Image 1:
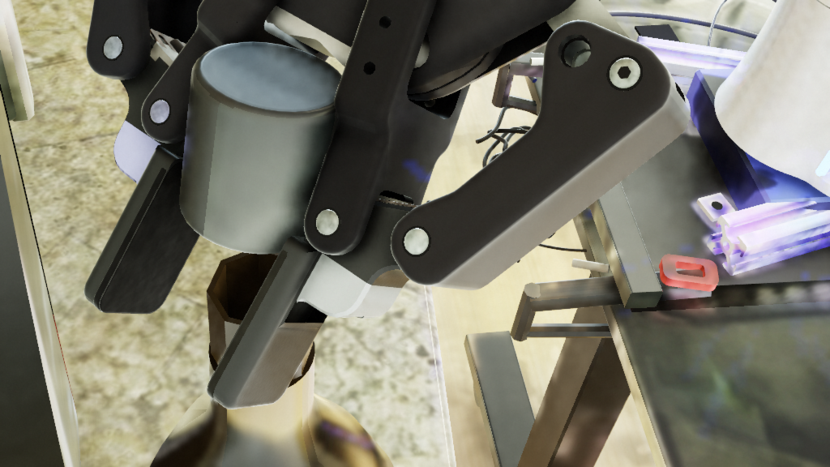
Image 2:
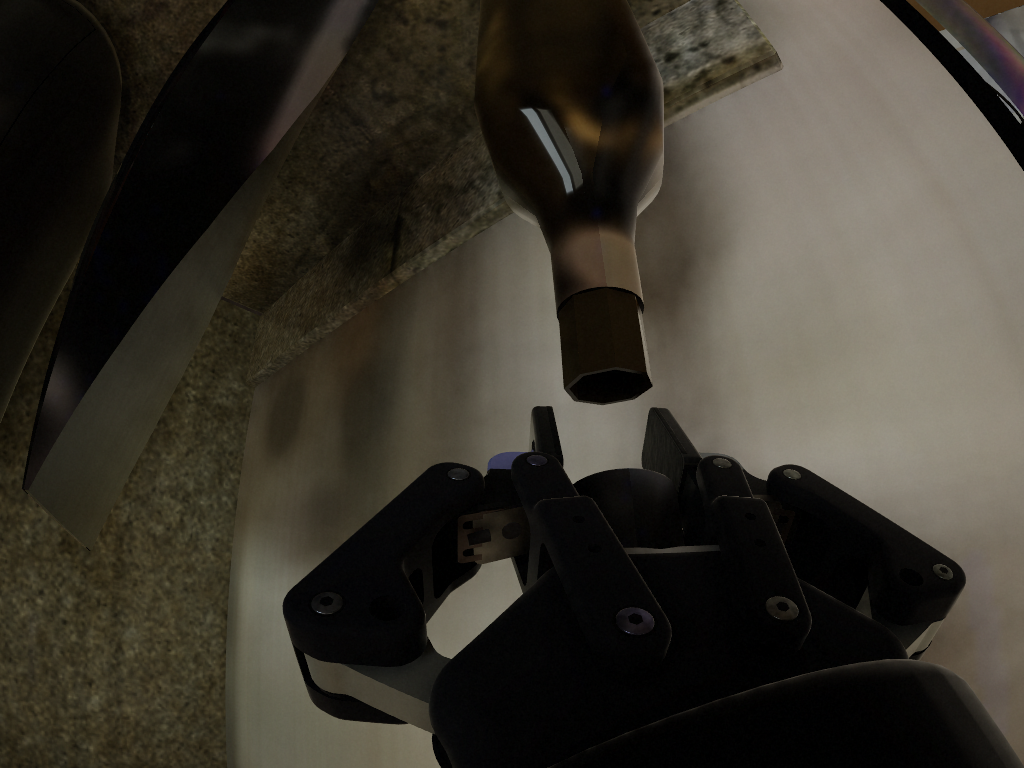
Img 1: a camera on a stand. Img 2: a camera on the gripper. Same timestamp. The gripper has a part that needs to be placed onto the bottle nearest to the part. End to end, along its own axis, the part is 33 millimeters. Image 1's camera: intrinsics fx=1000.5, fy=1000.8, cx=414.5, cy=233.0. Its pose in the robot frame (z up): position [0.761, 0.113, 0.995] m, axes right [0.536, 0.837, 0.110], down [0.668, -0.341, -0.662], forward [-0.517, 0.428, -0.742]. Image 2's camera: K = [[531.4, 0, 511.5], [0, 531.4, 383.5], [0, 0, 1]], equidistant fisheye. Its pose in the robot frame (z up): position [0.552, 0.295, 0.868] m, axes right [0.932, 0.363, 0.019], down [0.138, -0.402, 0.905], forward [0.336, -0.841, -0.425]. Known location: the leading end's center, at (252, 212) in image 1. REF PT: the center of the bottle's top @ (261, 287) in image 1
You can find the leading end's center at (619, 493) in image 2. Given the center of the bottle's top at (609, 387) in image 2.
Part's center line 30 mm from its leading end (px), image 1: (271, 89)
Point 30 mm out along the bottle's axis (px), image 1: (261, 201)
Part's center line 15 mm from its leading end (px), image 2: (623, 545)
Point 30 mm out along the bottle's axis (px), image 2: (618, 491)
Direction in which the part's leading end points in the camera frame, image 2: [0.02, -0.78, 0.63]
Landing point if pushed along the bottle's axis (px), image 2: (610, 392)
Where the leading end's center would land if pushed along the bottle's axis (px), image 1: (254, 298)
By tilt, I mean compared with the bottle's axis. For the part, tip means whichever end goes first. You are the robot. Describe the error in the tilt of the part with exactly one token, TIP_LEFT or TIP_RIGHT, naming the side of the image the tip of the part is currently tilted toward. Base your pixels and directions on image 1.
TIP_LEFT
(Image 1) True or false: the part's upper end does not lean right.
false
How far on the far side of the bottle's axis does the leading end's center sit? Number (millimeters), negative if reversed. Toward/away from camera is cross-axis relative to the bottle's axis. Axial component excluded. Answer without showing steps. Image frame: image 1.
-3.2
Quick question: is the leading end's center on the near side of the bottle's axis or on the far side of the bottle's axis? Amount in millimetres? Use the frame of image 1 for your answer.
Near side, 3.2 mm
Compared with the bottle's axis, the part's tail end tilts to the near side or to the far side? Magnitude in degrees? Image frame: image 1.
Far side, 12°
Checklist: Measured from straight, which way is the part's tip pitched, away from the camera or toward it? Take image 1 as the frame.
The tip is pitched 12° toward the camera.
